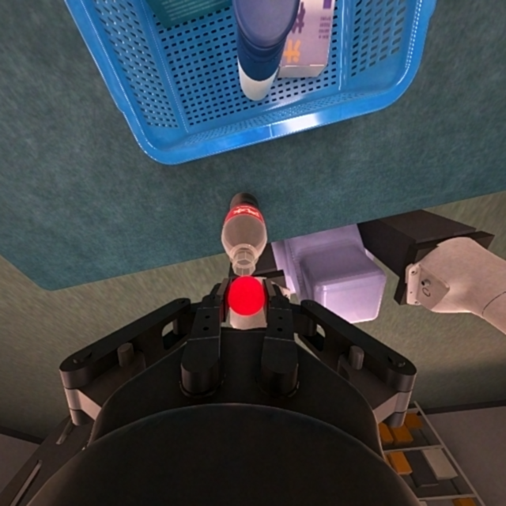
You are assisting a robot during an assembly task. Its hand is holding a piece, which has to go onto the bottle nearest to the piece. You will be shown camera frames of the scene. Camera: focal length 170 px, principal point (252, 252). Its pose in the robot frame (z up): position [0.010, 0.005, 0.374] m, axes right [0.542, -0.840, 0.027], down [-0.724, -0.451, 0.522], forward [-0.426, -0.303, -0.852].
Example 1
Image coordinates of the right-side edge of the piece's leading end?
(263, 290)
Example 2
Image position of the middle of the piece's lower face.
(246, 290)
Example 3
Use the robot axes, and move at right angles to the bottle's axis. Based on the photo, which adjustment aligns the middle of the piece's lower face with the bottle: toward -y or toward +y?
+y
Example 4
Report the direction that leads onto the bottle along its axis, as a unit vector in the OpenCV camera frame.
[-0.03, -0.52, 0.85]
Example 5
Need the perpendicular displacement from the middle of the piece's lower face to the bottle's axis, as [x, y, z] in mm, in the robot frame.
[0.4, 3.7, 0.0]
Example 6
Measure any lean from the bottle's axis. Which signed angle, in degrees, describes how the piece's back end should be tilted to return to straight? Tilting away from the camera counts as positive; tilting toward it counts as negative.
+17°
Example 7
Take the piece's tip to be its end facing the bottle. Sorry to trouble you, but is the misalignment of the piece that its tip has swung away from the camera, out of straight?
Yes
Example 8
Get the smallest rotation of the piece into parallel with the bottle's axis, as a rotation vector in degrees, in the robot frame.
[9, -14, 0]
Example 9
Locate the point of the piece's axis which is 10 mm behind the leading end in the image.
(246, 296)
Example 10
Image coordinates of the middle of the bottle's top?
(243, 267)
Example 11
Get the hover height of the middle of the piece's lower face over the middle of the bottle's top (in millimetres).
30.6 mm
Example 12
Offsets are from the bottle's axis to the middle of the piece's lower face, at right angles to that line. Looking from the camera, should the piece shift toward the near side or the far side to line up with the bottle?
Near side
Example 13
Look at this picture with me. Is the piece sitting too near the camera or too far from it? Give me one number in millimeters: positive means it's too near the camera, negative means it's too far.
-2.2 mm
